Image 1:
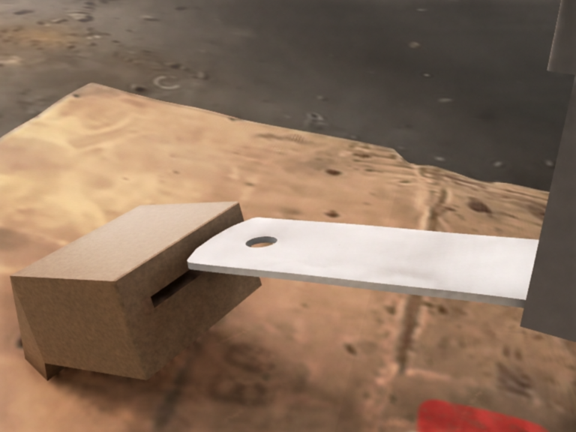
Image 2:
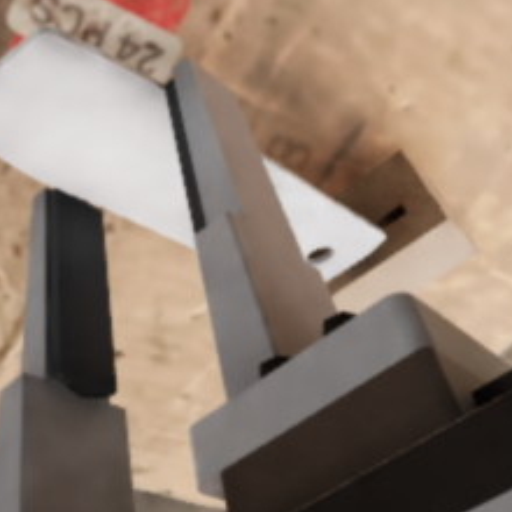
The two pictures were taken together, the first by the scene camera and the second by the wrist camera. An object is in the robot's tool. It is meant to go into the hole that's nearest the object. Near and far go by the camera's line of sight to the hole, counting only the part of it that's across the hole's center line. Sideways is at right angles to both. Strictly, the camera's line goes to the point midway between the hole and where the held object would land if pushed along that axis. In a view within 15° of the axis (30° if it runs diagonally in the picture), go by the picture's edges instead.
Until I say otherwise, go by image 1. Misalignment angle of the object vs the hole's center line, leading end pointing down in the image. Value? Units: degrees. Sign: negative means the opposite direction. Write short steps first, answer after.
Leading end at [214, 239]
50 mm back along its center line: [392, 257]
If it were straight, that would be at [384, 239]
The difference has a component of 17.1 px down in the image
At about 4.44 px/mm, that's 17.1 / 4.44 = 3.9 mm
Its rear end leans asin(3.9 / 50) = 4° that way, so its leading end points up in the image
Answer: -4
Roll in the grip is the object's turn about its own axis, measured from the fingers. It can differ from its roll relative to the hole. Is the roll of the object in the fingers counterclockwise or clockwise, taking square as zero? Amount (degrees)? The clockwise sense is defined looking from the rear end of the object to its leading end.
Clockwise, 2°
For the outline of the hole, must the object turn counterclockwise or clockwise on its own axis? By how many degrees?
Counterclockwise, 3°
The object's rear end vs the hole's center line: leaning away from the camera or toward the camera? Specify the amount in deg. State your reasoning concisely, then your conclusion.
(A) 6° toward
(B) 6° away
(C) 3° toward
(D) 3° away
If it were straight, the object would be seen about 49° from end-on
It's seen about 55° from end-on
Its rear end leans 55 - 49 = 6° away from the camera, so its leading end points toward the camera
Answer: B
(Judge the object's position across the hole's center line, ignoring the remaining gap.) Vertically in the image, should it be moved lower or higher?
Lower
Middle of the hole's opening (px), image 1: [196, 271]
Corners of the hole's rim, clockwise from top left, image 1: [150, 296], [233, 239], [235, 249], [154, 308]
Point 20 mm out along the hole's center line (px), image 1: [256, 273]
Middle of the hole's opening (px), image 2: [355, 241]
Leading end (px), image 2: [343, 268]
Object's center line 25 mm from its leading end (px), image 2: [298, 243]
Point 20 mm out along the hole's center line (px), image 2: [329, 224]
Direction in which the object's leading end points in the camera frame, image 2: [0.58, 0.33, 0.75]
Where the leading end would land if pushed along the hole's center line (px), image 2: [347, 270]
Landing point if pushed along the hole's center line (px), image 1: [205, 239]
